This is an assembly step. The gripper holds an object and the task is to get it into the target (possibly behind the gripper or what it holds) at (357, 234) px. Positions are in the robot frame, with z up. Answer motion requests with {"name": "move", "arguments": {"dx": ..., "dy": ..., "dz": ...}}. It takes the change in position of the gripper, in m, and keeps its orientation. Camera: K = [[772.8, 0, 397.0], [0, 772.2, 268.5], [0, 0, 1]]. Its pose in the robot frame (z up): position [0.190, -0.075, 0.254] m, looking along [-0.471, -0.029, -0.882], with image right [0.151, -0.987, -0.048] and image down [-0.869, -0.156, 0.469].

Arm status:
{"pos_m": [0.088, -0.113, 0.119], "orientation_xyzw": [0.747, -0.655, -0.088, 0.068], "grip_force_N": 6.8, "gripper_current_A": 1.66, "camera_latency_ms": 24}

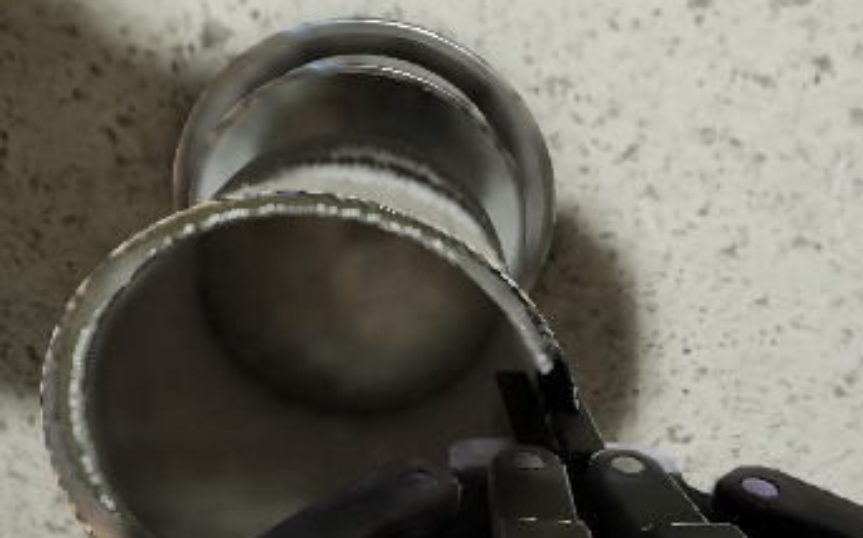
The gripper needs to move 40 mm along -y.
{"name": "move", "arguments": {"dx": 0.000, "dy": -0.040, "dz": 0.000}}
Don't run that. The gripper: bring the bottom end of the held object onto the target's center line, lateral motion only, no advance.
{"name": "move", "arguments": {"dx": -0.001, "dy": 0.001, "dz": 0.000}}
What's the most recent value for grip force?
6.8 N
